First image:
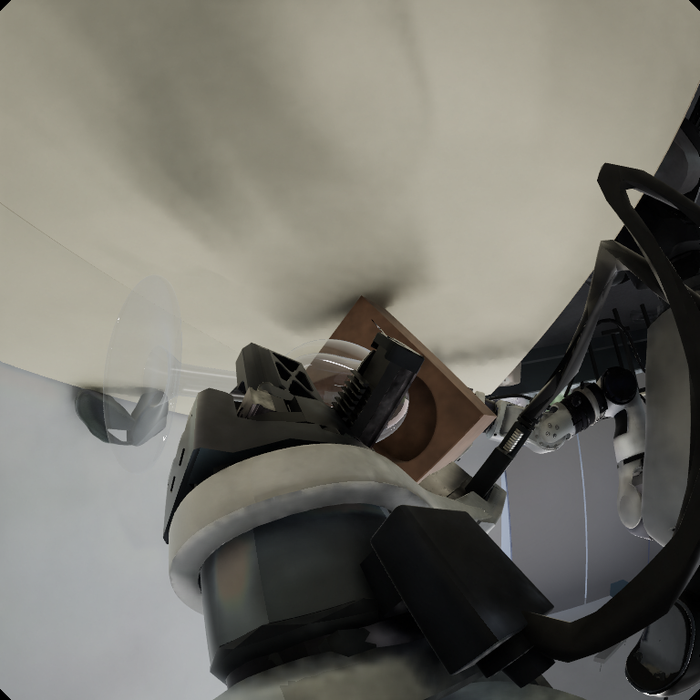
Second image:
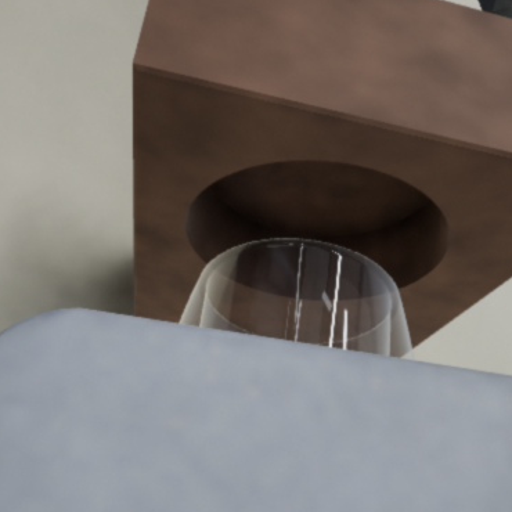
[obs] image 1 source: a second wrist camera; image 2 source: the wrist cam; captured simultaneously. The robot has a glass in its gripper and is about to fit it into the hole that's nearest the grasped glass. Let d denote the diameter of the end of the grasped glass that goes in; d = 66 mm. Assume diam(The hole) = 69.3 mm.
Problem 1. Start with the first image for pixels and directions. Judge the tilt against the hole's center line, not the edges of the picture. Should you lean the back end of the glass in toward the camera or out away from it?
away

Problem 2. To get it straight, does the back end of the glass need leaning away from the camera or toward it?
Away from the camera

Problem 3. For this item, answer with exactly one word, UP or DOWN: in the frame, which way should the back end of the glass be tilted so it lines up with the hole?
UP

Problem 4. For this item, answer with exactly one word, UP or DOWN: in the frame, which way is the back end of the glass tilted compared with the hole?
DOWN

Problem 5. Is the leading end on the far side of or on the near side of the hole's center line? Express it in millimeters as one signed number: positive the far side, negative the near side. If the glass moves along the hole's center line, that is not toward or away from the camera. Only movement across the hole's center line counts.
+14.2

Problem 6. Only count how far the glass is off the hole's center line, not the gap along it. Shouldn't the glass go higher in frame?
No

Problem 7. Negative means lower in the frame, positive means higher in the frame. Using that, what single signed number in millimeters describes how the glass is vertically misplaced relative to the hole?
+10.3 mm

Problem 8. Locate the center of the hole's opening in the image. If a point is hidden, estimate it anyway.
(393, 416)

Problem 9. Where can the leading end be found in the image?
(372, 400)

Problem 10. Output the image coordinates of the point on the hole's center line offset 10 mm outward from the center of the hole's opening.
(386, 416)

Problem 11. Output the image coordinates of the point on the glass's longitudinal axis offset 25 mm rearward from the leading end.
(355, 398)

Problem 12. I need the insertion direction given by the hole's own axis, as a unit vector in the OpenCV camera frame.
[0.61, 0.21, 0.76]

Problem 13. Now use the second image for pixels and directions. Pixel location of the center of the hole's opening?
(314, 244)

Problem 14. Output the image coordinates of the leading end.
(297, 298)

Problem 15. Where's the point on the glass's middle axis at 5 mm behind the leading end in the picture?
(296, 313)

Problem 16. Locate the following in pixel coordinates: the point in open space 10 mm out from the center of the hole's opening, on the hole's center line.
(311, 277)

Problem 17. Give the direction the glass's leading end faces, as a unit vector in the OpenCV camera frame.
[0.12, -0.86, 0.49]

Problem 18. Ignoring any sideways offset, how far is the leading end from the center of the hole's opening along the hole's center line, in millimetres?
8.2 mm

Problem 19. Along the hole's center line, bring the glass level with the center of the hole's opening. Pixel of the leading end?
(299, 273)

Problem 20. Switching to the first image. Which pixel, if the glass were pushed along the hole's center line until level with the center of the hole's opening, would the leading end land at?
(378, 401)

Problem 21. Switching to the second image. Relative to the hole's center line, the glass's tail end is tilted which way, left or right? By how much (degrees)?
1 degree left

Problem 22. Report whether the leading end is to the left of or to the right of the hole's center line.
Left
